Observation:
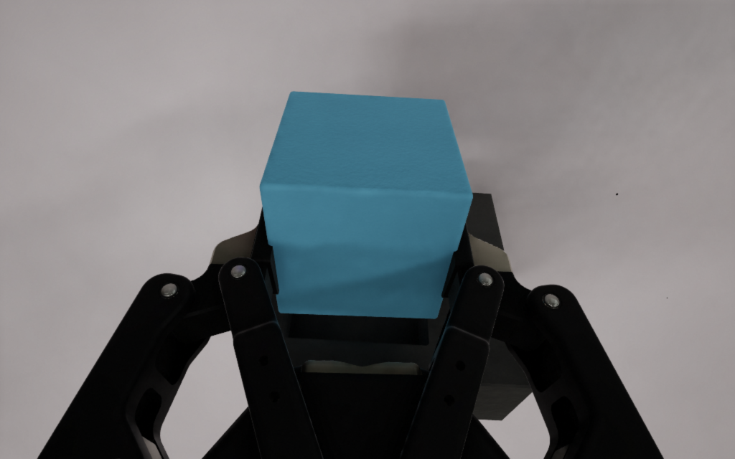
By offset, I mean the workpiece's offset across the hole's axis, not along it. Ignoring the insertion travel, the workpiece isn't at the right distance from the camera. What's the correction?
Move it farther from the camera.

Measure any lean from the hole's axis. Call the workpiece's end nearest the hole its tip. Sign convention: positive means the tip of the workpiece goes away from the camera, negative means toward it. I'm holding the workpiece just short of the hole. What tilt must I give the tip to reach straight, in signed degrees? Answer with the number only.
6.8

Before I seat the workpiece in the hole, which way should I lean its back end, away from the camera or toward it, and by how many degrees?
Toward the camera, by 6.8 degrees.
